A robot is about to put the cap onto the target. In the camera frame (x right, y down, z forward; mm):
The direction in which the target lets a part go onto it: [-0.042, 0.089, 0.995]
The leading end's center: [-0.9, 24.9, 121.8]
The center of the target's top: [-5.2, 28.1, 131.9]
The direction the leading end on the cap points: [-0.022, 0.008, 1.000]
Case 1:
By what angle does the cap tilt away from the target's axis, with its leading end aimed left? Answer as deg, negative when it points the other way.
-1
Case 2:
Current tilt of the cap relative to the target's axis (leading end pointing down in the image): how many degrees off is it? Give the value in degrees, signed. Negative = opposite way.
-5
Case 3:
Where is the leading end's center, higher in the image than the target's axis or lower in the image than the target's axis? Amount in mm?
2 mm higher
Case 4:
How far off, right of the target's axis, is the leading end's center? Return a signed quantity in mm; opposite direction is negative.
4
